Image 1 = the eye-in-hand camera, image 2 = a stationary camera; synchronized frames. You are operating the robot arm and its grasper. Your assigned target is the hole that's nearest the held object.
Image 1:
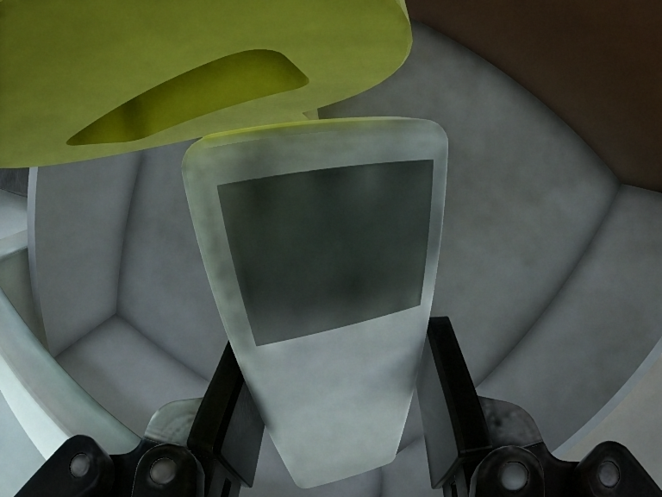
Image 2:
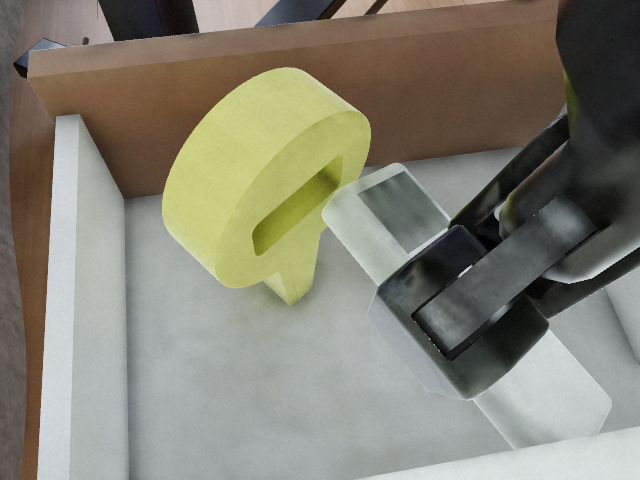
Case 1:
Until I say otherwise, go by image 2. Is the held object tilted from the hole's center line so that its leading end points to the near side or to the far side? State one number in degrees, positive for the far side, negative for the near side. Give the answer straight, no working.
-6
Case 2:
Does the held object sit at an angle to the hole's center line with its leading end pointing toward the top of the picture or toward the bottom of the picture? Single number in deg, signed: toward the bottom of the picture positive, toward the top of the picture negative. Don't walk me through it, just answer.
-10
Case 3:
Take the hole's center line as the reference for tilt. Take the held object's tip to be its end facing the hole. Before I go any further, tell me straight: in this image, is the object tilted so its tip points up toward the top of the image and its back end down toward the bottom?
Yes
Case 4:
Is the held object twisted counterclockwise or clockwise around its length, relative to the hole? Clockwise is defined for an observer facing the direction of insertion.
clockwise
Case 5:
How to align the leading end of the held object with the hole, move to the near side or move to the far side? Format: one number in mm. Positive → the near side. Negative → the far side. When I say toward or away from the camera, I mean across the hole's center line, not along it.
13.8
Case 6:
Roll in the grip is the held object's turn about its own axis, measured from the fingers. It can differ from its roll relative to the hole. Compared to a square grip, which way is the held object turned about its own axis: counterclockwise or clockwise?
clockwise
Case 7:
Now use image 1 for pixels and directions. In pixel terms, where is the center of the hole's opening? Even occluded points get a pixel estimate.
(174, 107)
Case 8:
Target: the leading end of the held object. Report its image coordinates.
(316, 121)
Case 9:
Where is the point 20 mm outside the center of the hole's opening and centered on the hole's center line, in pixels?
(192, 215)
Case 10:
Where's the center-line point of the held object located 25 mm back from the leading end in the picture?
(326, 259)
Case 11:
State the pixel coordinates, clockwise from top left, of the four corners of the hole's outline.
(57, 147), (269, 41), (315, 85), (135, 141)
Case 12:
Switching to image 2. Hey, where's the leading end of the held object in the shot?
(358, 185)
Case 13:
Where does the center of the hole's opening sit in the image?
(299, 205)
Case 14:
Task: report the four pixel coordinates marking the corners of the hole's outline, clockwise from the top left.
(250, 229), (343, 150), (340, 185), (256, 259)
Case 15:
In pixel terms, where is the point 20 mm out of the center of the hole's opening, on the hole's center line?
(338, 238)
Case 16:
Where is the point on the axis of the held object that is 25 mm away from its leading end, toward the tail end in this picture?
(400, 233)
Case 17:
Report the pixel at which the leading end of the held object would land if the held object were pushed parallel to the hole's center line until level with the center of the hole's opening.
(343, 172)
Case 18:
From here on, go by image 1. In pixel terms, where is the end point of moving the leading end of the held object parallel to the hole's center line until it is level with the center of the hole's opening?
(309, 72)
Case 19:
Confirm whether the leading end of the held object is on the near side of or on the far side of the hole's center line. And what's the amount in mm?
7.3 mm to the near side
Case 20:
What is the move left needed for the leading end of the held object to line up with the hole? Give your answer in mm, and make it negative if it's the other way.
23.3
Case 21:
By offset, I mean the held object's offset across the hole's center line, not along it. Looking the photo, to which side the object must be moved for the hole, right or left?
Left
